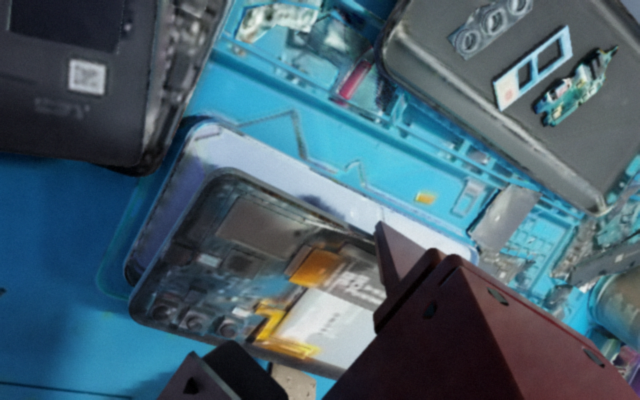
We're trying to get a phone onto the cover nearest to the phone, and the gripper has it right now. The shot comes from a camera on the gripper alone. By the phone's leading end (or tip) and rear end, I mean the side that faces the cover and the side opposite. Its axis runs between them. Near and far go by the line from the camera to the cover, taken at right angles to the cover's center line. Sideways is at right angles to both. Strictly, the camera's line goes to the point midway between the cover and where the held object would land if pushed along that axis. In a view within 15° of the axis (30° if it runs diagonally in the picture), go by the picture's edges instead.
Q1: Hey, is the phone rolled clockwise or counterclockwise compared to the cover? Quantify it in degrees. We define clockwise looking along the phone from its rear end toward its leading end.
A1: 1° clockwise
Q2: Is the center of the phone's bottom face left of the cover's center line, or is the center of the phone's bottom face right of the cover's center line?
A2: Left
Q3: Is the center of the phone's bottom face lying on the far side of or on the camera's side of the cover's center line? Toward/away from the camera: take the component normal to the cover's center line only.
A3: Far side
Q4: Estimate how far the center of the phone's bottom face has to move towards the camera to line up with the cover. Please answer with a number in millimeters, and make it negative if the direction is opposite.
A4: +6
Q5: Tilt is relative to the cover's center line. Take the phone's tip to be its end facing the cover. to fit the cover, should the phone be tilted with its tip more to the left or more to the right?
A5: left
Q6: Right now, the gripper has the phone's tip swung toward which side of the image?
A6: Right
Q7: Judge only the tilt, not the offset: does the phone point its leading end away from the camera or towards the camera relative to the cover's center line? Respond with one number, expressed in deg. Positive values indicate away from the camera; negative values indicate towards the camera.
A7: -4
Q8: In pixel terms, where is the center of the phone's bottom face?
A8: (340, 304)
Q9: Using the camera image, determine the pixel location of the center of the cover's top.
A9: (327, 266)
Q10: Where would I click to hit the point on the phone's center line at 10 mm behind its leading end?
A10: (347, 321)
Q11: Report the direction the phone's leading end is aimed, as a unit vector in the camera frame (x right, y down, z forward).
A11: [-0.22, -0.52, 0.82]
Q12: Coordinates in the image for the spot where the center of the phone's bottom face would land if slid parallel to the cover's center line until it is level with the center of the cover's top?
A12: (325, 281)
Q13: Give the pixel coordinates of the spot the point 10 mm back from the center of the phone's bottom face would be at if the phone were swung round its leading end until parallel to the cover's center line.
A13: (350, 318)
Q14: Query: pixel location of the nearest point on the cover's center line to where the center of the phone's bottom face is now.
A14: (343, 288)
